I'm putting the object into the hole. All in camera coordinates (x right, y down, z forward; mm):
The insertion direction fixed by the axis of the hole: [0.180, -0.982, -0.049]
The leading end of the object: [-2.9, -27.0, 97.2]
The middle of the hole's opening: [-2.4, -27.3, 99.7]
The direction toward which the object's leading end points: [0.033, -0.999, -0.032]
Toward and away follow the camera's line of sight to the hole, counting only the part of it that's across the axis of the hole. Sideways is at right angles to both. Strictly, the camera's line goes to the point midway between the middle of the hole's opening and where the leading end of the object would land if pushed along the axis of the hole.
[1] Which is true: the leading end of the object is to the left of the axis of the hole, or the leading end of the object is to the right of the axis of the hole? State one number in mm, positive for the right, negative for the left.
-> -0.6

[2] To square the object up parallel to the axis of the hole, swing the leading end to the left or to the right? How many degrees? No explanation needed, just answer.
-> 8° right

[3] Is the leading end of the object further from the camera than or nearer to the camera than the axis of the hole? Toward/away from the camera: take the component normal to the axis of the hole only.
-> Nearer

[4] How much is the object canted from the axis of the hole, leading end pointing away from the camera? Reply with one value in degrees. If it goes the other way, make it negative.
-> 2
